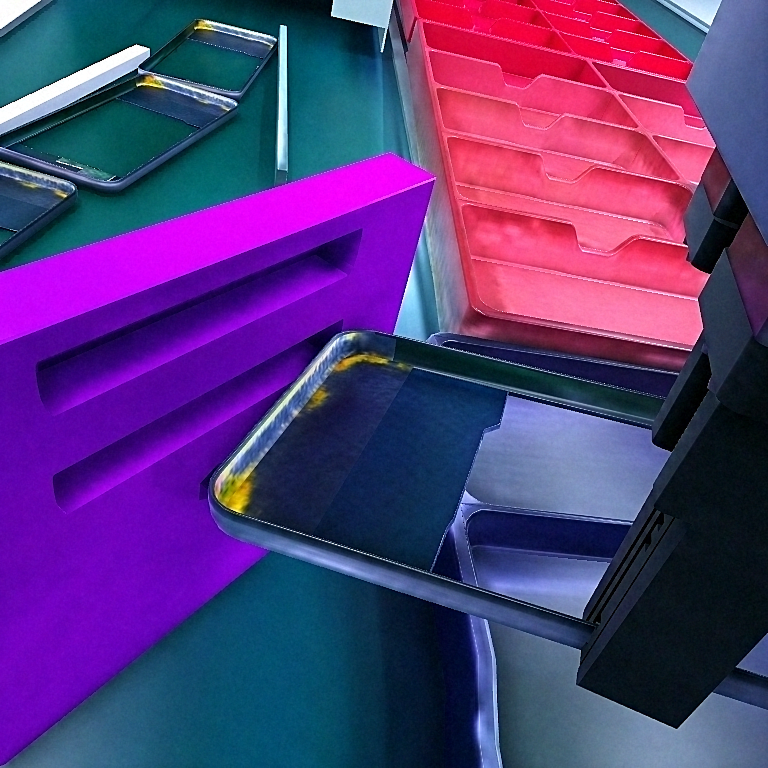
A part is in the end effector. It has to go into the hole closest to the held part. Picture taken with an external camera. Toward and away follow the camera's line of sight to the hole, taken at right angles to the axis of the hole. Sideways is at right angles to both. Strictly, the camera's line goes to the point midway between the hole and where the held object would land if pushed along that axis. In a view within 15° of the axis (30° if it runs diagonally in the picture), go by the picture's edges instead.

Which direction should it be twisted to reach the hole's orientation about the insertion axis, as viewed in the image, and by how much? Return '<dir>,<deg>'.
counterclockwise,4
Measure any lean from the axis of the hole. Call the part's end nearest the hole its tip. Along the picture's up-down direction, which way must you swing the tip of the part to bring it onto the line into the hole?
Upward
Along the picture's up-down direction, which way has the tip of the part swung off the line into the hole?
Downward
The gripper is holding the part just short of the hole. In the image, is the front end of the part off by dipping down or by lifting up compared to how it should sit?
down
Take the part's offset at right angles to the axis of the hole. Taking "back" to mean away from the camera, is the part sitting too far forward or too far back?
too far back
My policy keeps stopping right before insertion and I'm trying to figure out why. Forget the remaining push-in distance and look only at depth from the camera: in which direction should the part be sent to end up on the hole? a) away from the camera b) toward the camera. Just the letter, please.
b
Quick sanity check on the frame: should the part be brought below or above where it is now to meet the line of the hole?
Below
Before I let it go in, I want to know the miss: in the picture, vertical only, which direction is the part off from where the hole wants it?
Up
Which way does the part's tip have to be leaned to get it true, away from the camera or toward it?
Away
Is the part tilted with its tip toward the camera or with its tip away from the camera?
It's tilted 4° with its tip toward the camera.
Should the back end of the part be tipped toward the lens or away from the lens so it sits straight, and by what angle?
Toward the lens, 4°
